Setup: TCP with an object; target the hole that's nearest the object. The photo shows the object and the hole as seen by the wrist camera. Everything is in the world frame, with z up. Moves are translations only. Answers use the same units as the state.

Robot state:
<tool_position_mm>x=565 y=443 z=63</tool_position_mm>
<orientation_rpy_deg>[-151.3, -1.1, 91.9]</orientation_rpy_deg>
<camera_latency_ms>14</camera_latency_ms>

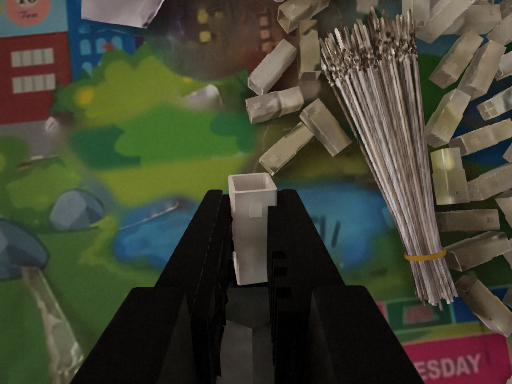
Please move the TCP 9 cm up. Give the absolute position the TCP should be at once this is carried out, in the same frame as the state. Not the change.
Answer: x=565 y=443 z=153
